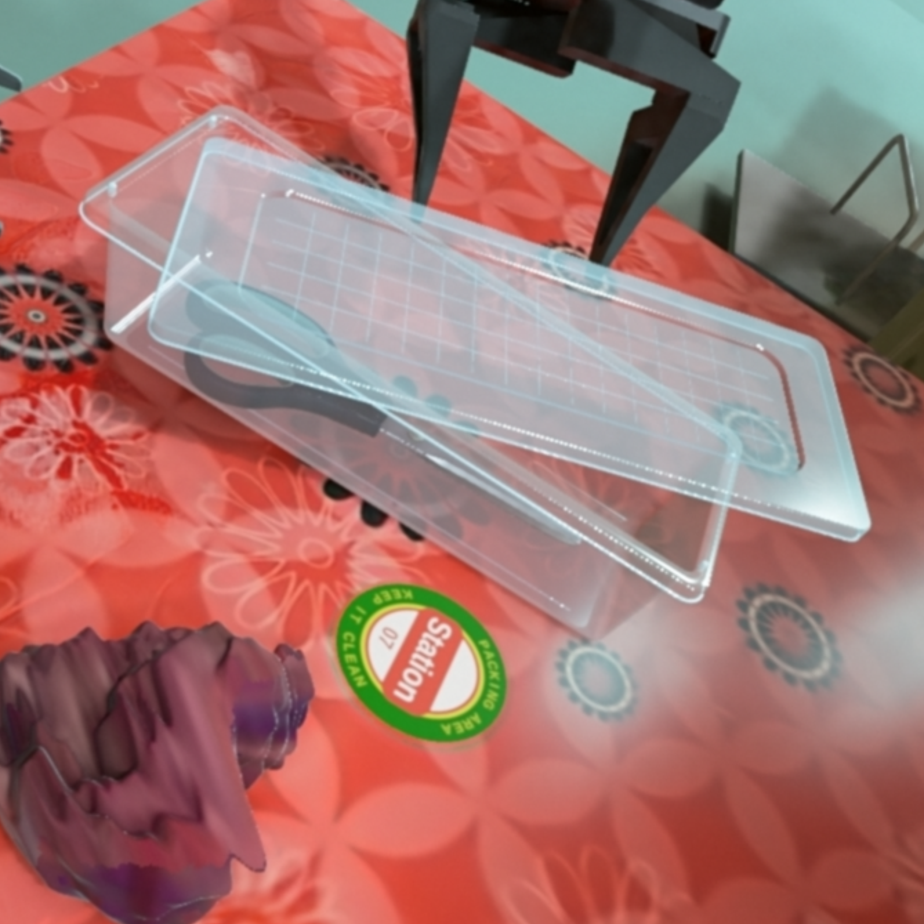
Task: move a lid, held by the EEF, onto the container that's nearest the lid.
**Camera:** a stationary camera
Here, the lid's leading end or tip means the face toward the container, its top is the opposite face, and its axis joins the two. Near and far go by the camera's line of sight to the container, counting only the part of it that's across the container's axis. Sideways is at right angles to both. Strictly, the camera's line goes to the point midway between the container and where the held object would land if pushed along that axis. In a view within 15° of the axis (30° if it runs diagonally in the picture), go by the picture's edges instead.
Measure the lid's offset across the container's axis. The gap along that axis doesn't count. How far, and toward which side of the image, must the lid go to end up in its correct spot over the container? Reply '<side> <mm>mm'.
left 32.1mm

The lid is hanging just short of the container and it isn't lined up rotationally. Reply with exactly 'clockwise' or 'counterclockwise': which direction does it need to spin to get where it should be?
clockwise

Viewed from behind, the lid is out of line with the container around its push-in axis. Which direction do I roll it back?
Clockwise

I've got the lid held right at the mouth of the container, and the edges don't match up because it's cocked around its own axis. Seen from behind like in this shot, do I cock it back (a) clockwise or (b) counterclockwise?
a

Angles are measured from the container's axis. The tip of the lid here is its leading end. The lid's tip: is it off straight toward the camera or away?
Away, by 4°.

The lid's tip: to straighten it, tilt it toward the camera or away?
Toward, by 4°.

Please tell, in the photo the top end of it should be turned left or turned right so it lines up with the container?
right

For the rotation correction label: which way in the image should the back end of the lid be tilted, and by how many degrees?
Right, 4°

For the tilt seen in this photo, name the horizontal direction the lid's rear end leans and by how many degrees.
Left, 4°
